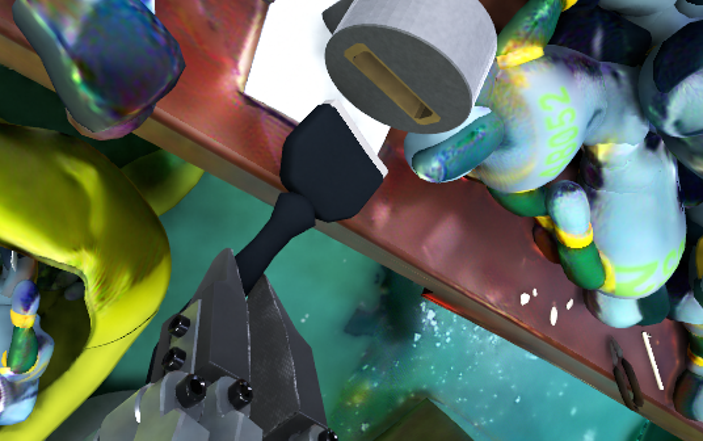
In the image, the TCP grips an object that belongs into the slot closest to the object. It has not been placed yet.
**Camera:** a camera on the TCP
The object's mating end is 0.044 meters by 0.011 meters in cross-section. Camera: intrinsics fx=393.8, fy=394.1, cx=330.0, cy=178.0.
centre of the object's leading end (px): [358, 136]
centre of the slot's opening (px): [393, 87]
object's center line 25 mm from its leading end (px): [322, 178]
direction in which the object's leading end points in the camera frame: [0.62, -0.71, 0.33]
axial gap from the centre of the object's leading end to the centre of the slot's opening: 33 mm
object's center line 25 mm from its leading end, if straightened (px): [332, 186]
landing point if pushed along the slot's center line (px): [390, 77]
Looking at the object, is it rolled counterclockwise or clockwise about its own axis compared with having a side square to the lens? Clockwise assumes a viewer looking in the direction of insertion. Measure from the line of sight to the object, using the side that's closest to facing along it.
clockwise
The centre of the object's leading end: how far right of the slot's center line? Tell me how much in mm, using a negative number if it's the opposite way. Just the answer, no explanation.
-3
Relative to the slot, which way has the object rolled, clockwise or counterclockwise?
clockwise
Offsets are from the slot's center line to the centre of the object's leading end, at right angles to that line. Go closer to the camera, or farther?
Farther.
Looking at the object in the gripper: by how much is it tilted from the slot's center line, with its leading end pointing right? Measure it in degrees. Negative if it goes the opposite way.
+11.8
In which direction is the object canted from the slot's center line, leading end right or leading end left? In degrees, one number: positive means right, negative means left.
+11.8
